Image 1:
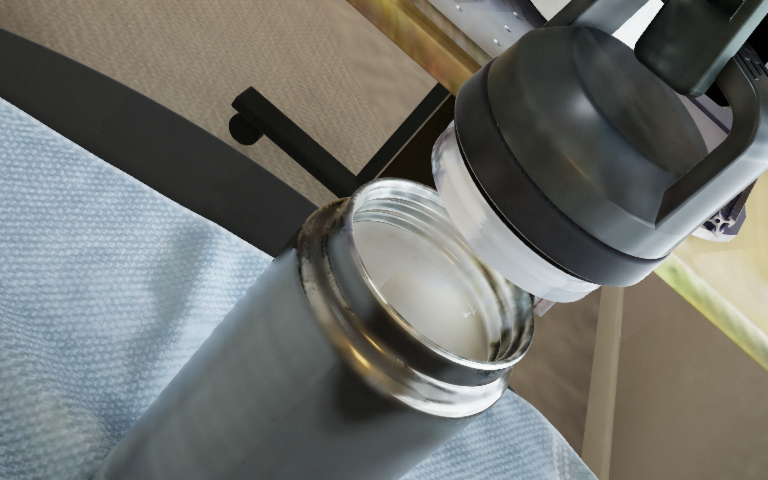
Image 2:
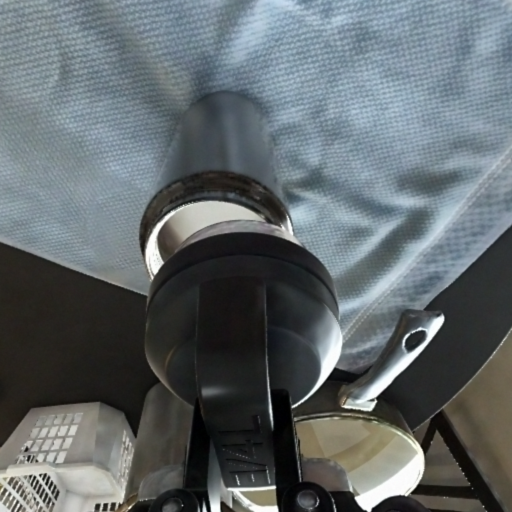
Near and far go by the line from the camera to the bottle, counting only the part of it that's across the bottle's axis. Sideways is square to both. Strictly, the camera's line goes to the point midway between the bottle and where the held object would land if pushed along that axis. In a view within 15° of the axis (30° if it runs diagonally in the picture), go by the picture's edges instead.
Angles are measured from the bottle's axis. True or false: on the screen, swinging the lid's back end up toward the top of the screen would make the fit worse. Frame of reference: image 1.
False
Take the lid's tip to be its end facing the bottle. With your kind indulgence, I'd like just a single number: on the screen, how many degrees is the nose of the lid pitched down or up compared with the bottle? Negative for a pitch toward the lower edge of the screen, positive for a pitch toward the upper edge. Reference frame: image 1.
+2°
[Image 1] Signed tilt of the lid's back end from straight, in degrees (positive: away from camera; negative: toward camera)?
-2°
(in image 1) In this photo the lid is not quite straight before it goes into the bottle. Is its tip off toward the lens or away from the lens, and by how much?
Away from the lens, 2°
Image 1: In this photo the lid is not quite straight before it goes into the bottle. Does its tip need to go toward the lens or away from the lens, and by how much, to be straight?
Toward the lens, 2°
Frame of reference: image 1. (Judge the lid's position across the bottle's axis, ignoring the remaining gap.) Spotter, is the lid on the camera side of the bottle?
No
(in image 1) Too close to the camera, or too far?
Too far.
